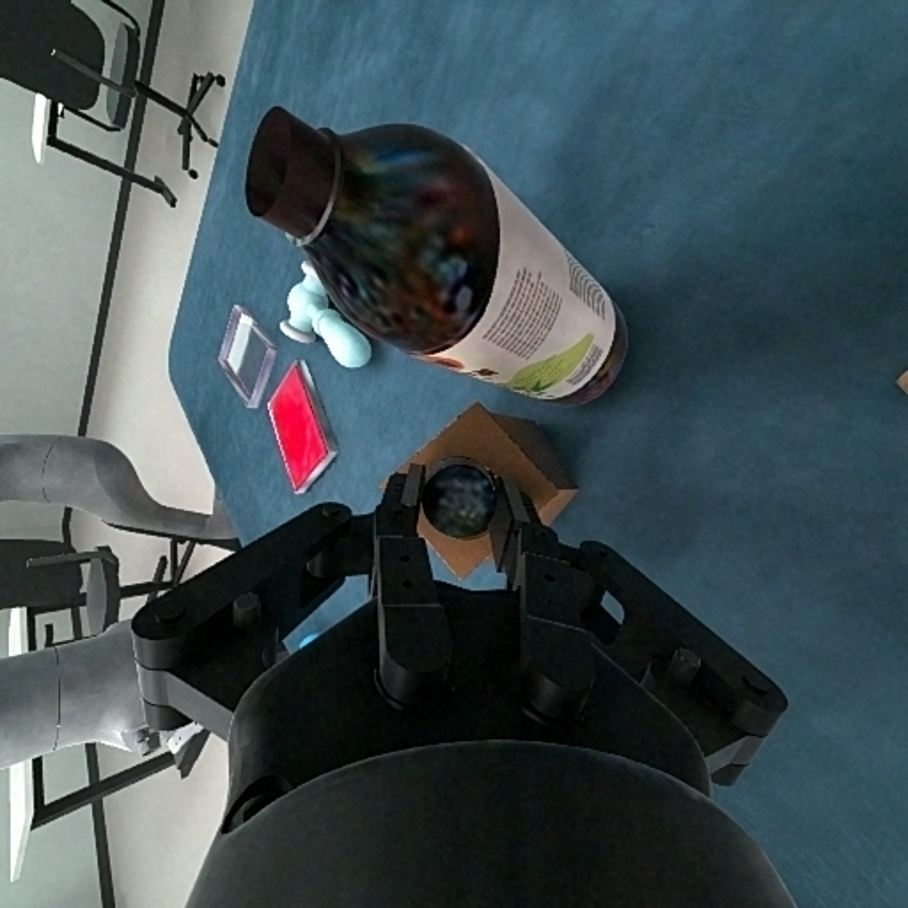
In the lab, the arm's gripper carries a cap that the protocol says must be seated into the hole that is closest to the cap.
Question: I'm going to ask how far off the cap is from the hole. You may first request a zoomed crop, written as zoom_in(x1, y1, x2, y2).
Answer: zoom_in(380, 390, 560, 570)
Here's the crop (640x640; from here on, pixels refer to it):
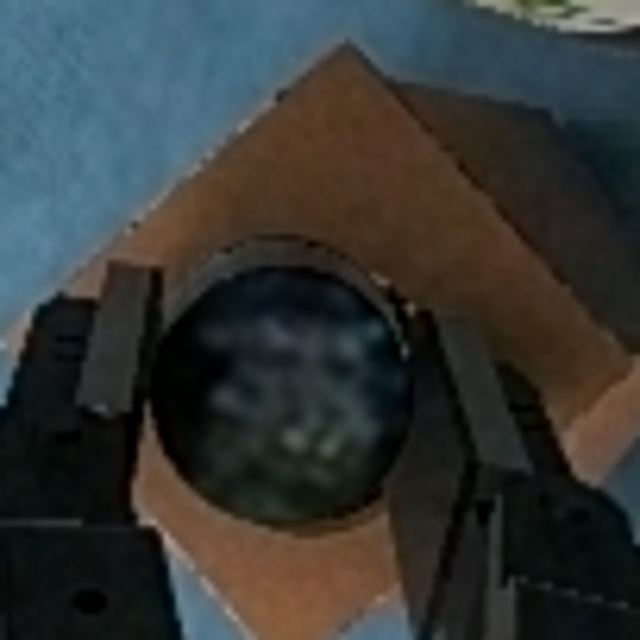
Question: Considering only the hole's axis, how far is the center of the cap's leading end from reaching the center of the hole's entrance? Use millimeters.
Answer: Unclear when looking along the axis: probably 1 to 20 mm. A look from the side would settle it.
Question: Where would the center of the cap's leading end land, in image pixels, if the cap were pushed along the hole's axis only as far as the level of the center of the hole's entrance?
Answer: (276, 354)
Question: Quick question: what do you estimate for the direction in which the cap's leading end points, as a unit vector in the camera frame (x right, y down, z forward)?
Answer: [-0.03, -0.19, 0.98]
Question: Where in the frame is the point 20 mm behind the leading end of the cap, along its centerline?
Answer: (282, 407)
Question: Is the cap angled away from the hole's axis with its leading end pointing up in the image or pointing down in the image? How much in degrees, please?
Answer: up, 15 degrees
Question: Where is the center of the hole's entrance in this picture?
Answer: (310, 395)
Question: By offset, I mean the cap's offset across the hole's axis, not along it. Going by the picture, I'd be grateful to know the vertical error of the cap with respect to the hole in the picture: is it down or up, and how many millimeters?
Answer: Up, 5.1 mm
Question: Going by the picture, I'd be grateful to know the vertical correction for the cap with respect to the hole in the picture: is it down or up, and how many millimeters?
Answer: Down, 5.1 mm
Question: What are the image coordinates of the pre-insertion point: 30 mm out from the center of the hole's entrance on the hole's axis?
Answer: (314, 411)
